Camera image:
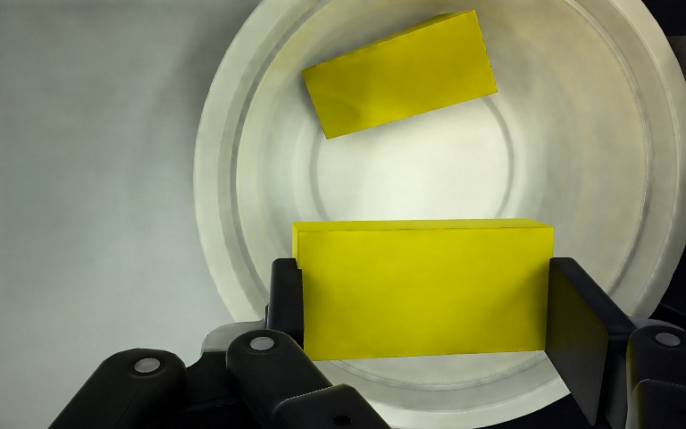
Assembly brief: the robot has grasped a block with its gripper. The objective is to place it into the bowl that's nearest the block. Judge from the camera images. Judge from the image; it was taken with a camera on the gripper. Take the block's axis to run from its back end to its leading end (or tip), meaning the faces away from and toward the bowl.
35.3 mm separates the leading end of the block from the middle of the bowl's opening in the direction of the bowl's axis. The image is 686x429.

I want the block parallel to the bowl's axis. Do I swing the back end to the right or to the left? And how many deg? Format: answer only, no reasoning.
Left, 1 deg

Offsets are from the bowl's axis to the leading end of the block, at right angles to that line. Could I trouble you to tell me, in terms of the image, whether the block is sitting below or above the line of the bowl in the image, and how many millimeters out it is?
Below, 19.2 mm

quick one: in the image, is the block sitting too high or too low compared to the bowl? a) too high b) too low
b

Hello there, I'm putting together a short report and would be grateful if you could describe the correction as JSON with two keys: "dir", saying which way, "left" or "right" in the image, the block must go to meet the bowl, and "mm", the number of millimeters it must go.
{"dir": "right", "mm": 21.7}

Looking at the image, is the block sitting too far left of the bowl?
Yes

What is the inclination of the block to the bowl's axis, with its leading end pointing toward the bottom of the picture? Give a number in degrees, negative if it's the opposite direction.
+1

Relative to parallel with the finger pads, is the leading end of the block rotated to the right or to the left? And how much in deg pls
Left, 5 deg
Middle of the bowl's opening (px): [457, 185]
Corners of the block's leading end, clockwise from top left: [292, 221], [528, 217], [523, 332], [292, 341]
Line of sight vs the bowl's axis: 18 deg
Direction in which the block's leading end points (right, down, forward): [-0.15, -0.13, 0.98]
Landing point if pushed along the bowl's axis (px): [385, 250]
